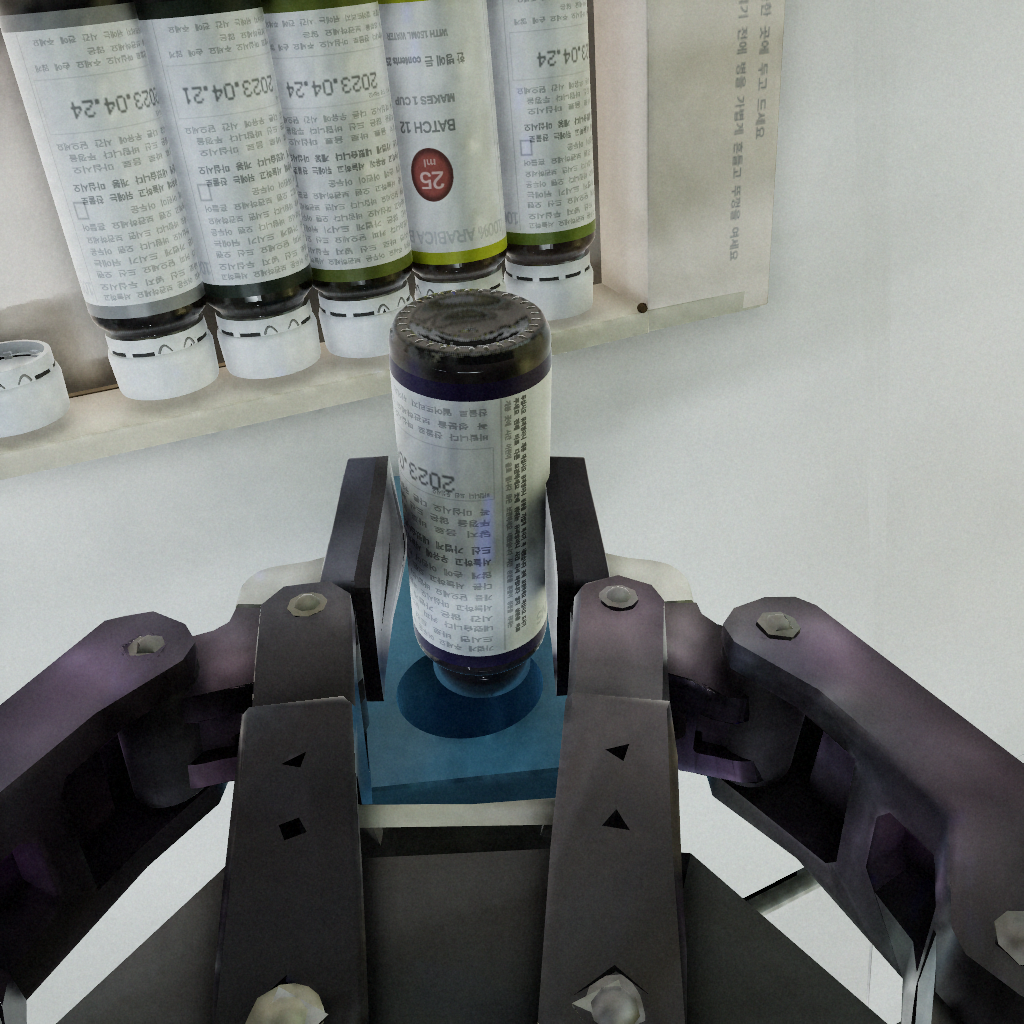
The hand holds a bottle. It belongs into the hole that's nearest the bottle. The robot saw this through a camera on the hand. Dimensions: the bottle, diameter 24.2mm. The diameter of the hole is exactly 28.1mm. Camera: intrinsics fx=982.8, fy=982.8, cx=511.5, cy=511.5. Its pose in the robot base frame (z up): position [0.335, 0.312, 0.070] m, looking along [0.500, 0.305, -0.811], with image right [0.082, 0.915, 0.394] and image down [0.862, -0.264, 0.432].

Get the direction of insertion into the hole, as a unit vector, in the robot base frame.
[1.00, 0.00, 0.00]
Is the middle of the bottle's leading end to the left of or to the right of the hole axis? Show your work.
Leading end at (481, 661), hole at (469, 686)
Gap along the axis ≈ 5.8 mm
Pushed straight in, it lands at (484, 685)
Its miss has a component of 15.2 px to the right
Scale that way ≈ 5.25 px/mm
Offset = 15.2 / 5.25 = 2.9 mm
=> Right
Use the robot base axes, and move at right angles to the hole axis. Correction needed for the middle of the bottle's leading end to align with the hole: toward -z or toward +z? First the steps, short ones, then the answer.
Move to the right ≈ -2.9 mm, along [0.00, 0.96, 0.29]
Move away from the viewer ≈ 0.2 mm, along [0.00, 0.29, -0.96]
z: -2.9 × 0.29 + 0.2 × -0.96 = -1.0 mm
=> -z
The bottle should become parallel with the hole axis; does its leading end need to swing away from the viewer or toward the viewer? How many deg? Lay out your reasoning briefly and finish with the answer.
If it were straight, the bottle would be seen about 52° from end-on
It's seen about 45° from end-on
Its back end leans 52 - 45 = 7° toward the viewer, so its leading end points away from the viewer
=> 7° toward
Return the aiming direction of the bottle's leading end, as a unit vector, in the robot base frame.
[0.99, -0.02, -0.13]
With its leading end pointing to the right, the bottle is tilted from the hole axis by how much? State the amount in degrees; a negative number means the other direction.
-3
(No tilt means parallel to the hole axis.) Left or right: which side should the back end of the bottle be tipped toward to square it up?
Left
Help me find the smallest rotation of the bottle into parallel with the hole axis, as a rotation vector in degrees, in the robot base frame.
[0, -8, 1]
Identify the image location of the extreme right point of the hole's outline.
(542, 676)
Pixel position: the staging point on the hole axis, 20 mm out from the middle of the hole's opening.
(458, 601)
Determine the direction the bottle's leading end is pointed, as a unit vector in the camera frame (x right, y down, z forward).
[0.01, 0.80, 0.60]
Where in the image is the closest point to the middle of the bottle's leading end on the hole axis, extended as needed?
(466, 663)
